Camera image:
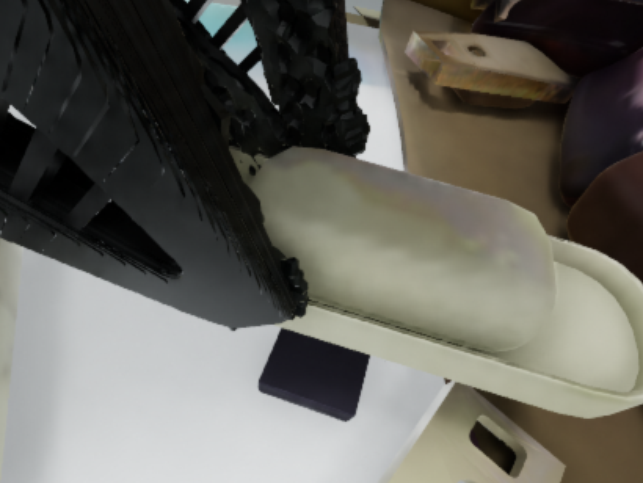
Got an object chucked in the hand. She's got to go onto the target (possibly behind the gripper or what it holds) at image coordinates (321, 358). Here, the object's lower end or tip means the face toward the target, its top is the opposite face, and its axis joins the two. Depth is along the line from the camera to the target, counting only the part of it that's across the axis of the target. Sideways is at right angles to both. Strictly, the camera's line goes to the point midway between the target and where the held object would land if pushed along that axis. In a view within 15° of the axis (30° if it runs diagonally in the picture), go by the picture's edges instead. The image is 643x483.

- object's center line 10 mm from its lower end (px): [356, 228]
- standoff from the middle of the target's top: 30.0 mm
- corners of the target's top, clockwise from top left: [289, 304], [376, 337], [356, 418], [255, 382]
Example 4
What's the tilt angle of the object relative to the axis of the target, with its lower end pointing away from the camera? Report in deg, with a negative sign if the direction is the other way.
0.0
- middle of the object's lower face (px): [347, 271]
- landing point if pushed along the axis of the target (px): [317, 341]
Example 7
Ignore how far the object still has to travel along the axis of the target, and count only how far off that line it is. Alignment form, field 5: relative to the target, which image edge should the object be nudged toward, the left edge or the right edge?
Right edge
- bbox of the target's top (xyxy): [255, 304, 376, 418]
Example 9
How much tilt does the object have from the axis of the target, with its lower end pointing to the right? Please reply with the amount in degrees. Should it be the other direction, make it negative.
7.3
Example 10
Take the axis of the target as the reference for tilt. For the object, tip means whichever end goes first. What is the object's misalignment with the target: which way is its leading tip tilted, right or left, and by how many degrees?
Right, 7.3 degrees
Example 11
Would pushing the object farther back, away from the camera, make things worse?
Yes
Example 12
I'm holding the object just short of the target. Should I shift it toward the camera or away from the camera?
I should shift it toward the camera.
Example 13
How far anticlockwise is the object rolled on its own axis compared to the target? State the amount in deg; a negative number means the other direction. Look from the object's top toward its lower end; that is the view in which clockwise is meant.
-0.6
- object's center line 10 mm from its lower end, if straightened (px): [363, 231]
